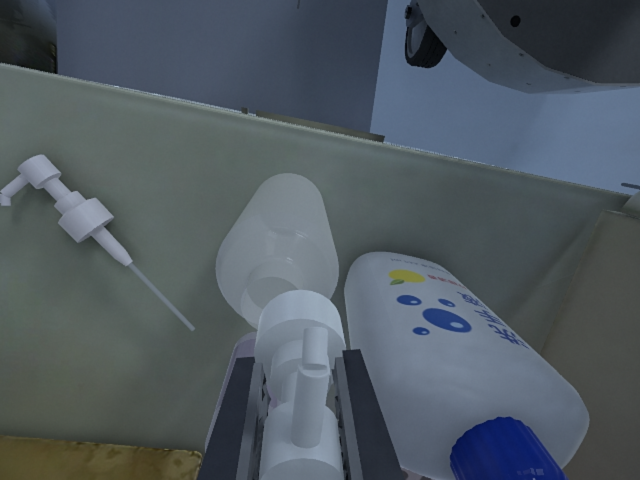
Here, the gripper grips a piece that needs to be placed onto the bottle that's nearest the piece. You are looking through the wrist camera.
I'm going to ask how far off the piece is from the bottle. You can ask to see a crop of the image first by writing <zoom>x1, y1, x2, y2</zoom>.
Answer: <zoom>140, 100, 520, 480</zoom>
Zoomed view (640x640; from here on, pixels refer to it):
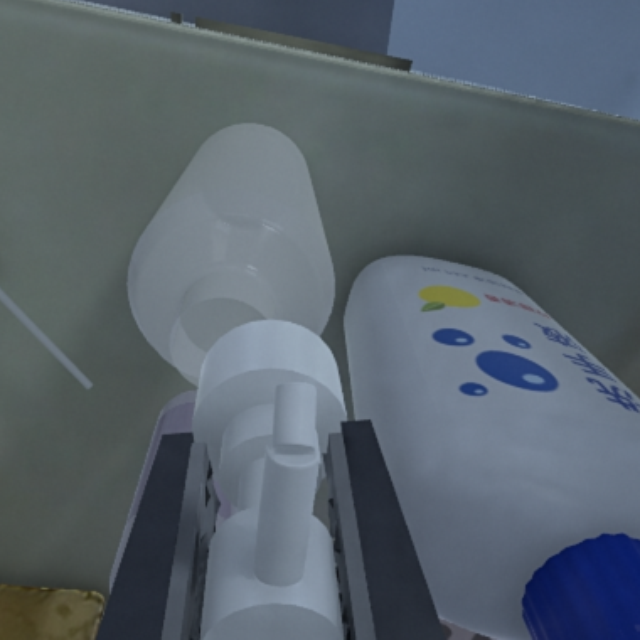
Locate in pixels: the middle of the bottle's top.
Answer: (228, 314)
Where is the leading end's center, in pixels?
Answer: (269, 379)
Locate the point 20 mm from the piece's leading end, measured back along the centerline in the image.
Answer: (271, 451)
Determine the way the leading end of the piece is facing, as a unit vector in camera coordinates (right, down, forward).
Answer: [-0.06, -0.33, 0.94]
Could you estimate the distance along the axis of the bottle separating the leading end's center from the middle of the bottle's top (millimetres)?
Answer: 14.7
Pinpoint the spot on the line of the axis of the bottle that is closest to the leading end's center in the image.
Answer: (222, 349)
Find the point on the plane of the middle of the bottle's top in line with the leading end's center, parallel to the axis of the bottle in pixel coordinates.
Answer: (270, 341)
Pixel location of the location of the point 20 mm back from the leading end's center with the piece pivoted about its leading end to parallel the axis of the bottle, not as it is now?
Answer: (268, 449)
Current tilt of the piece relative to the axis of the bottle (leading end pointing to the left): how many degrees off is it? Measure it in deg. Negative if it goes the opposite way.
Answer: 1.2
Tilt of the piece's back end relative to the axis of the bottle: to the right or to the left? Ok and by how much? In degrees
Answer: 1.2 degrees right
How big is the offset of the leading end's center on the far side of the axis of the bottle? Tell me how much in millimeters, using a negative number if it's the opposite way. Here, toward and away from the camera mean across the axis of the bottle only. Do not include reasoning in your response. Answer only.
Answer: 5.3
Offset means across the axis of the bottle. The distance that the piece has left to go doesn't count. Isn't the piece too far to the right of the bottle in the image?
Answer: Yes
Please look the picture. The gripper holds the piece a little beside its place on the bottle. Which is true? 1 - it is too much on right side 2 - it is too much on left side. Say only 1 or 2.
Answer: 1
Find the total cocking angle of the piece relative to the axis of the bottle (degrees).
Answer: 1.8
